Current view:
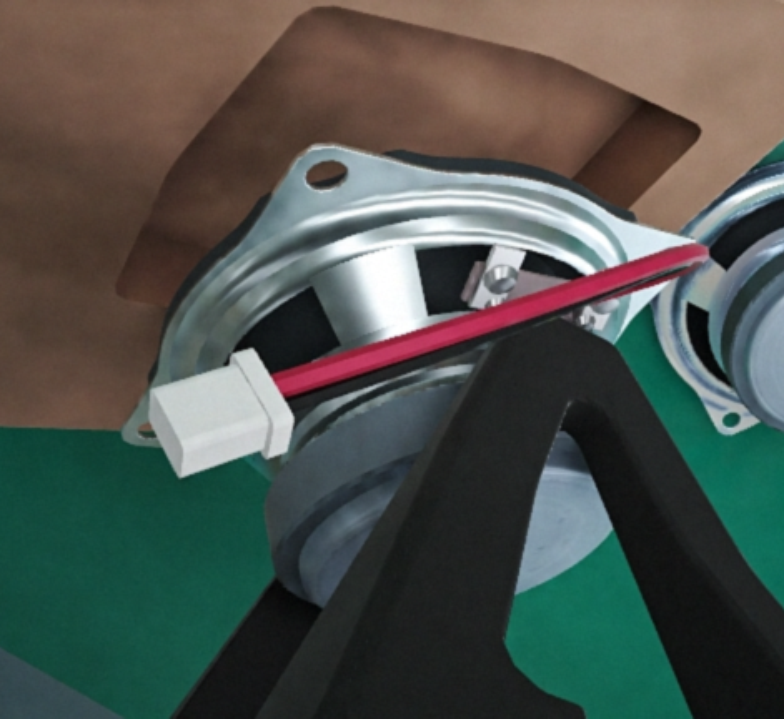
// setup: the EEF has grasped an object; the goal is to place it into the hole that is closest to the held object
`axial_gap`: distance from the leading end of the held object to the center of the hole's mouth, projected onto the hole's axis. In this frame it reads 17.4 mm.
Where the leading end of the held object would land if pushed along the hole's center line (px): (381, 223)
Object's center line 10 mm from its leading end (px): (419, 384)
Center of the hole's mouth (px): (403, 214)
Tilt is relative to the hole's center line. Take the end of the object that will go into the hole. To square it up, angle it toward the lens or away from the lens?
Toward the lens
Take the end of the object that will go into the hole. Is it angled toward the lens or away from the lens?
Away from the lens
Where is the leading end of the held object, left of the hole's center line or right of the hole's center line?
Left
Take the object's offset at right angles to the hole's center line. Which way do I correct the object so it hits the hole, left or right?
right
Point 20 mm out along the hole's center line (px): (429, 333)
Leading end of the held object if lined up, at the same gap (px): (425, 317)
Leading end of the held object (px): (402, 325)
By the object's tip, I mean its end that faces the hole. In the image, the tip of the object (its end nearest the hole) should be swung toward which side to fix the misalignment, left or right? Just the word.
right
